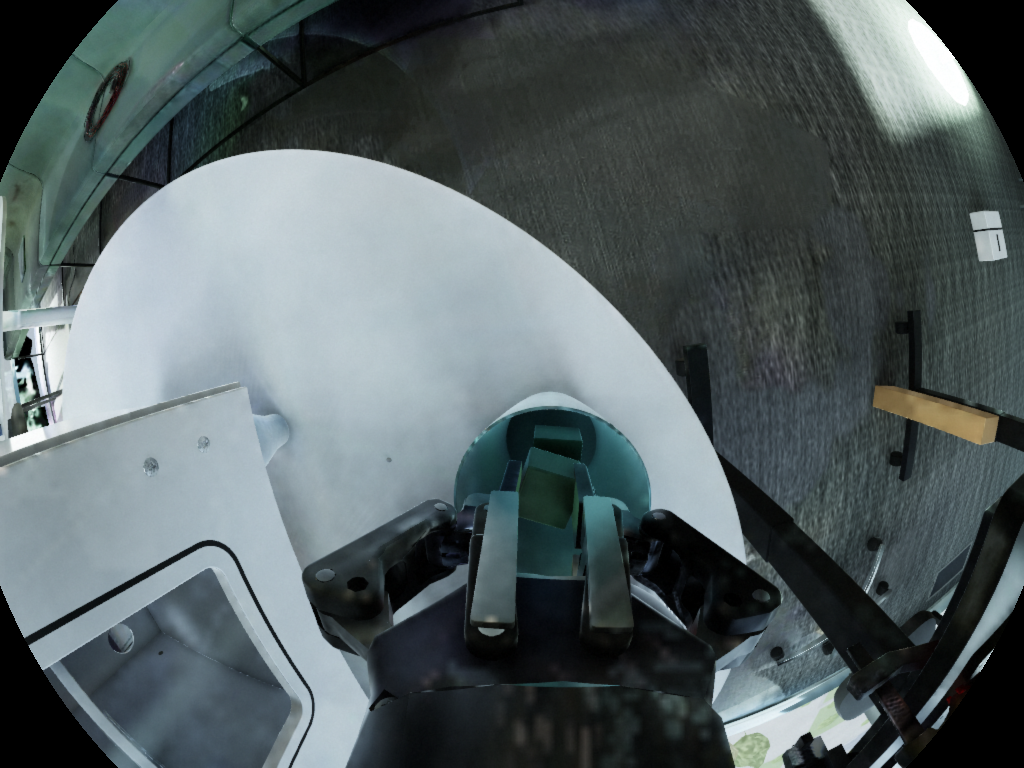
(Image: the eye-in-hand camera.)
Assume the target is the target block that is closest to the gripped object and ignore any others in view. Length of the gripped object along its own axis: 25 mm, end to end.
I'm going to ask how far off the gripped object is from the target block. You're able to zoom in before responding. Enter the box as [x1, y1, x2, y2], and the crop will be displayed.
[500, 410, 620, 530]
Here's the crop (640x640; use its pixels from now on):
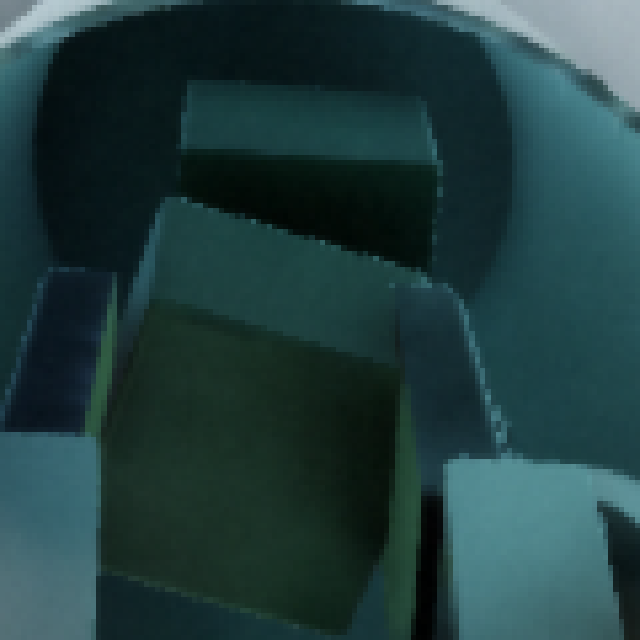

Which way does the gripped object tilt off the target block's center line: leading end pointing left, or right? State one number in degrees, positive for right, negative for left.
0.1

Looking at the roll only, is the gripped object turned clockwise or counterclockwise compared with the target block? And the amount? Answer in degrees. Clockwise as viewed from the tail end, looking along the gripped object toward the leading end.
Clockwise, 13.7°

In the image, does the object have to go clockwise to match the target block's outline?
No.

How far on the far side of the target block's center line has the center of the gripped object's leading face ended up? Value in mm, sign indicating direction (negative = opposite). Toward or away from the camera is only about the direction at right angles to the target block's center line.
2.5

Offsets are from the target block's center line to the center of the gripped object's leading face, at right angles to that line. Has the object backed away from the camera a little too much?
Yes

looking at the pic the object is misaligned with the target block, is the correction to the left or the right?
to the right

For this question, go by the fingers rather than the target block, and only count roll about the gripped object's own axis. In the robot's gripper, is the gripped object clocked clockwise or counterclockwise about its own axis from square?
Clockwise
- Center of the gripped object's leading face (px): (253, 352)
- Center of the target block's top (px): (300, 282)
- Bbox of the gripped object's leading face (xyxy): [82, 189, 430, 503]
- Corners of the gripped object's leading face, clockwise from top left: (164, 189), (430, 270), (336, 503), (82, 427)
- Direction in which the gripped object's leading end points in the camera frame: [0.09, -0.18, 0.98]
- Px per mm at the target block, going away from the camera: 9.5
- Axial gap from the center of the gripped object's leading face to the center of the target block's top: 10.9 mm
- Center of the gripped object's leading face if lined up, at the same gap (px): (302, 325)
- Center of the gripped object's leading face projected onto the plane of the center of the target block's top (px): (253, 307)
